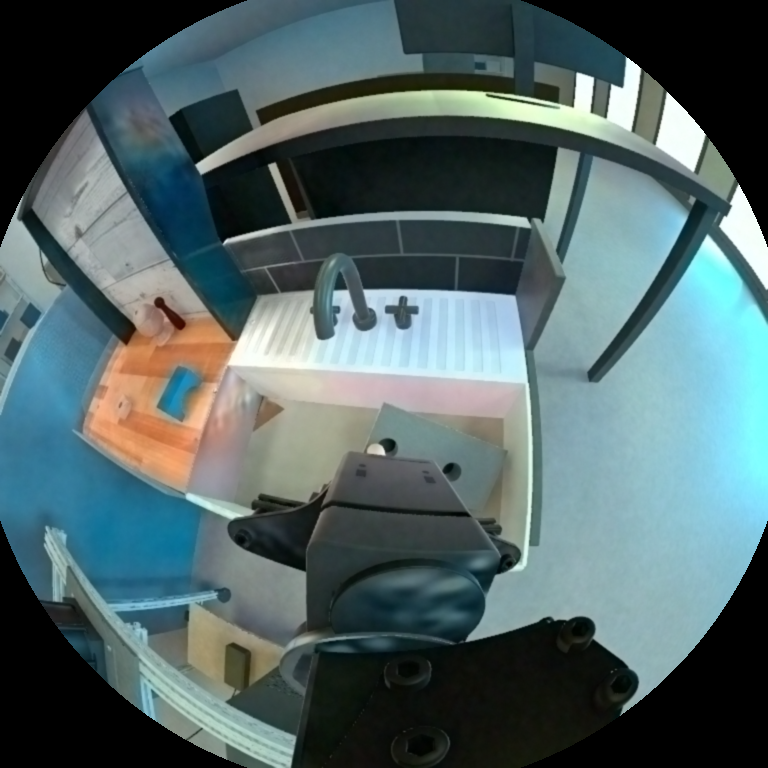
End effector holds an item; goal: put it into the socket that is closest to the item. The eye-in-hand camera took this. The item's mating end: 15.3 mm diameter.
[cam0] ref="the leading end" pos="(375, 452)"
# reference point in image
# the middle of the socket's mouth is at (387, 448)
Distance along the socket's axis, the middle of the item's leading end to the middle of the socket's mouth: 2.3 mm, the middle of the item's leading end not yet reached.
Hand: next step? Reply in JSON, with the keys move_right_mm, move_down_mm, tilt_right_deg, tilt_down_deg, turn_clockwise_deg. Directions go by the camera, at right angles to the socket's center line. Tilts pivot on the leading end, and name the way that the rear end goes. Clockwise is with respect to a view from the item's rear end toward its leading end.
{"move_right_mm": 10.2, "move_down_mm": -2.8, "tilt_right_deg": -1, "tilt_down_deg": 1, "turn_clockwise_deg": 0}
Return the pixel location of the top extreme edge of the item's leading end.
(375, 443)
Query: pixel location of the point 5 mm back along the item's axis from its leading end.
(375, 453)
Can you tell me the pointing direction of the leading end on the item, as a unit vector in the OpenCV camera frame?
[-0.05, 0.06, 1.00]
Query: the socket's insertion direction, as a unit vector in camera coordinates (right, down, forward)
[-0.03, 0.04, 1.00]
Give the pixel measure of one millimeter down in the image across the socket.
1.1
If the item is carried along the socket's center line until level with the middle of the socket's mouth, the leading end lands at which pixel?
(375, 451)
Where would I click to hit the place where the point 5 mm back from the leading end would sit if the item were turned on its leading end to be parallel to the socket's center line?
(375, 453)
